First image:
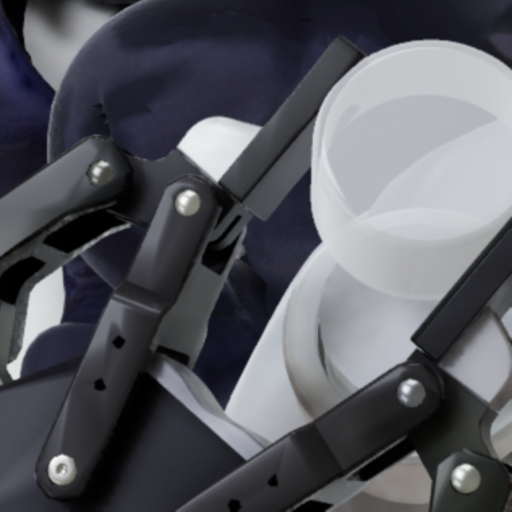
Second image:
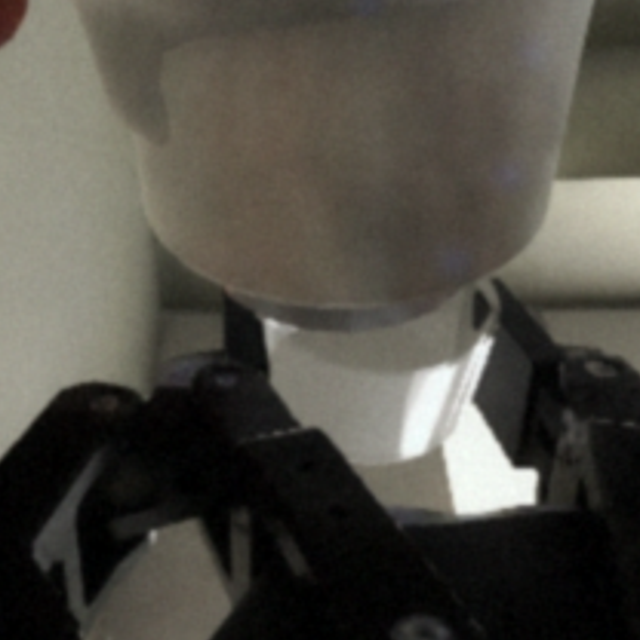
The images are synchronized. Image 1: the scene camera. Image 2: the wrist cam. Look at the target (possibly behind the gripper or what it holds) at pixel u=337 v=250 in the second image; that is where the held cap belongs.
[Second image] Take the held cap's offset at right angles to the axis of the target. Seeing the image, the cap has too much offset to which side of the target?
The right

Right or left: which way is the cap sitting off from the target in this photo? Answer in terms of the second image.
right

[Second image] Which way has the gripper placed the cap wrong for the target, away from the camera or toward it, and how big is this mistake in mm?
Away from the camera, 17.2 mm.

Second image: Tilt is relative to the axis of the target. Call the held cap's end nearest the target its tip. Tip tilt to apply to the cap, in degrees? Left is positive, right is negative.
+4°

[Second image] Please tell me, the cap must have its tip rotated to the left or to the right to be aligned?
To the left.

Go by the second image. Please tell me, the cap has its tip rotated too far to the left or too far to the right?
Too far to the right.
